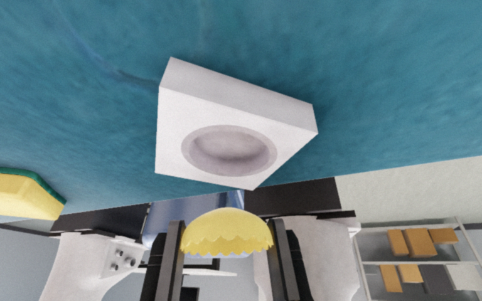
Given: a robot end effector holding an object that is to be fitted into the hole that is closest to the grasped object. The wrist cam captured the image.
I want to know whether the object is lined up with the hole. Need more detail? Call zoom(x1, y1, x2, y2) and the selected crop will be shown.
zoom(150, 70, 360, 280)
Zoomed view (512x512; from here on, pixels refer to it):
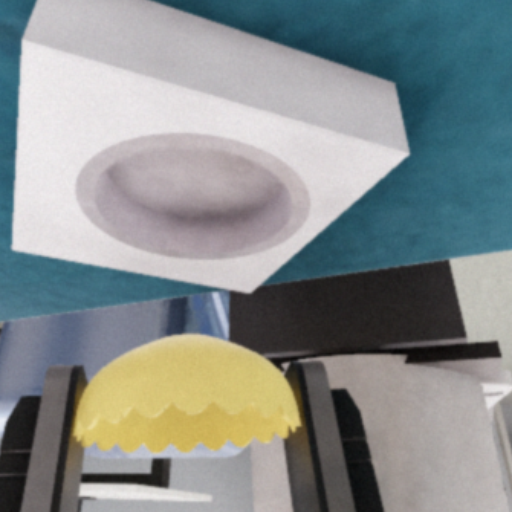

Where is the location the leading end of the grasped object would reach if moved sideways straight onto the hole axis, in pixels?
(183, 328)

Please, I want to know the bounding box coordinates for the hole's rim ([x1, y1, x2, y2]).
[94, 146, 292, 253]

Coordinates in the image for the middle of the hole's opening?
(193, 208)

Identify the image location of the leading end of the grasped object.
(186, 345)

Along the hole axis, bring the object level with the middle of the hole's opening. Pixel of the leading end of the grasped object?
(194, 232)

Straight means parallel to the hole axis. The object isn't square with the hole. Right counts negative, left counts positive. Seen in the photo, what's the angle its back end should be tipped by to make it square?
6°

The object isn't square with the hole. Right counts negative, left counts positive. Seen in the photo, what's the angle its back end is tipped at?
-6°

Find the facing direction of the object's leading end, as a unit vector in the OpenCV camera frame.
[-0.06, -0.83, 0.56]

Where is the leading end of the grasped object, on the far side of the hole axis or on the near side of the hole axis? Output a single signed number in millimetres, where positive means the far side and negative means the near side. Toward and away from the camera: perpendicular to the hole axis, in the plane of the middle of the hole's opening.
12.2

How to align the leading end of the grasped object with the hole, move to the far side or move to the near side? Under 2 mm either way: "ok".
near side

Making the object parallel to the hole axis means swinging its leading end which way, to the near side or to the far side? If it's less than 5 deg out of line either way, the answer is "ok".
ok
